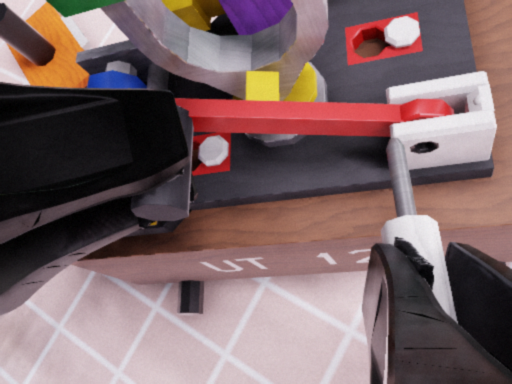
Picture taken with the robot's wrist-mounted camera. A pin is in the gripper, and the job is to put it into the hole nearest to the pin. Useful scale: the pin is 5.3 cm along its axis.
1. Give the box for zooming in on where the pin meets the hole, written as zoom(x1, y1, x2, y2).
zoom(310, 110, 490, 290)
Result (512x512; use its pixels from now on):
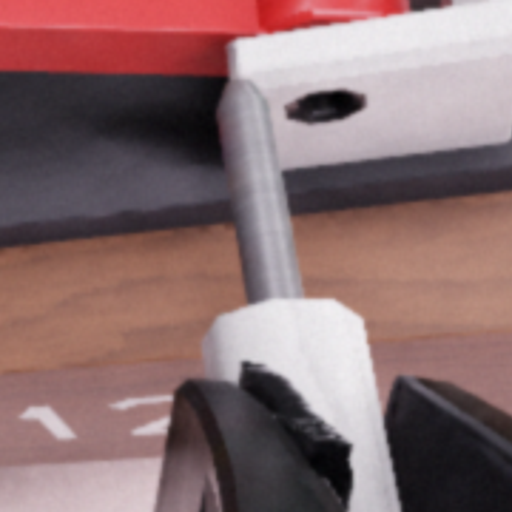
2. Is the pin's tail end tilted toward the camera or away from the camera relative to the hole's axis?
Toward
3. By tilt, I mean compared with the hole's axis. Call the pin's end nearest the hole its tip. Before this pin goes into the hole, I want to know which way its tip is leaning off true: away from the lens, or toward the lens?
Away from the lens
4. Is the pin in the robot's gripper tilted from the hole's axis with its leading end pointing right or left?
Left
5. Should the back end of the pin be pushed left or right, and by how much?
Left, 3°
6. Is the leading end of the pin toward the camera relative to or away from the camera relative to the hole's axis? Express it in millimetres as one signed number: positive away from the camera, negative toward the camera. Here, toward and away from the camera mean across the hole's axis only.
-11.1
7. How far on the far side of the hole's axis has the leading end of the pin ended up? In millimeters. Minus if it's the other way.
-11.1
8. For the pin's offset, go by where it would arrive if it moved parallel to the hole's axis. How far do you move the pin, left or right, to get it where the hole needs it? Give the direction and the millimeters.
8.0 mm right
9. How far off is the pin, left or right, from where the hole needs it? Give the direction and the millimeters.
8.0 mm left
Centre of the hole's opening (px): (325, 106)
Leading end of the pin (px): (238, 83)
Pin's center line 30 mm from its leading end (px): (286, 367)
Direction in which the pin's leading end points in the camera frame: [-0.01, -0.89, 0.46]
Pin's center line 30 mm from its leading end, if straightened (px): (269, 380)
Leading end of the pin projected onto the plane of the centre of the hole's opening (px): (237, 71)
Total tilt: 7°
